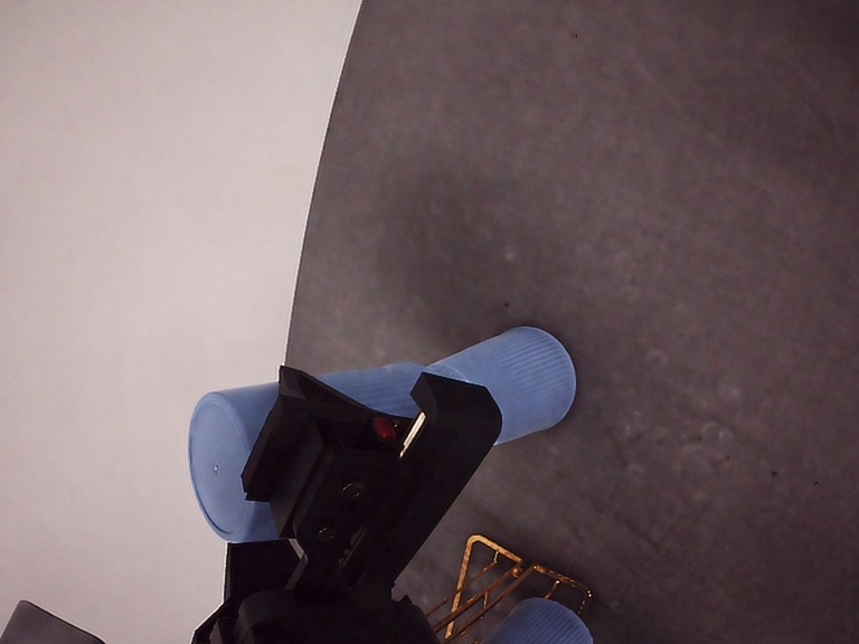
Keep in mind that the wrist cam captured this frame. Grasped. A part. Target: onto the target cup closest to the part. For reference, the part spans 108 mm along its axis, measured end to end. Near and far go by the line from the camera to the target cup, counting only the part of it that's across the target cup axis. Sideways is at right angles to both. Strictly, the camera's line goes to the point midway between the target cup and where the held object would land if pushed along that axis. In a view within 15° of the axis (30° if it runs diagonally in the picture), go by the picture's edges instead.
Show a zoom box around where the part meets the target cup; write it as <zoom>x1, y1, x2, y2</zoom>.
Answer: <zoom>170, 244, 570, 644</zoom>
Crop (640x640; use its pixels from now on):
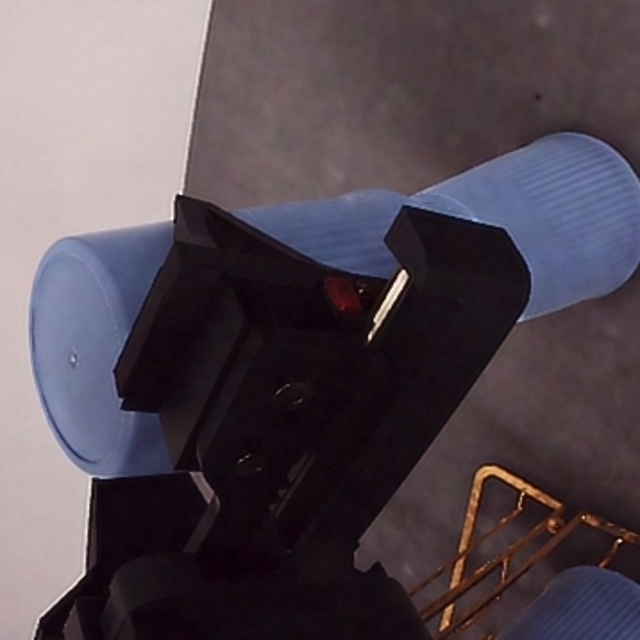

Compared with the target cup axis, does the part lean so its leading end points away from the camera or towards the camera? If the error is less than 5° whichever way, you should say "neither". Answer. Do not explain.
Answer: Away

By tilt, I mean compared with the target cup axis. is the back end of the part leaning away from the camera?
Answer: no

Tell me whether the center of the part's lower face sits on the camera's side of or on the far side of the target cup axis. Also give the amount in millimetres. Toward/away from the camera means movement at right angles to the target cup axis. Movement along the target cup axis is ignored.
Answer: 2.3 mm to the camera's side

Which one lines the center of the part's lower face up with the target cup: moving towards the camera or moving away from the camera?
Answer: Away

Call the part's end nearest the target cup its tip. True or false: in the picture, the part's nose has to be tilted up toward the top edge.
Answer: True

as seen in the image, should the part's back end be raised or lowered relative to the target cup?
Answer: it should be lowered.

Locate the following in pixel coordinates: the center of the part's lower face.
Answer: [374, 315]

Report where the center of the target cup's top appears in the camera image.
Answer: [434, 268]

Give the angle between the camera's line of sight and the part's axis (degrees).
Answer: 41

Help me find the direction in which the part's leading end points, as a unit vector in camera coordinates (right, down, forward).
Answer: [0.60, 0.09, 0.79]

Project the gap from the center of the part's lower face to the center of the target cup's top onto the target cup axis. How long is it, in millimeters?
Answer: 38.4 mm

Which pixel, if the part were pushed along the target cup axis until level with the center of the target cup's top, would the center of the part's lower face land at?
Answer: [446, 287]
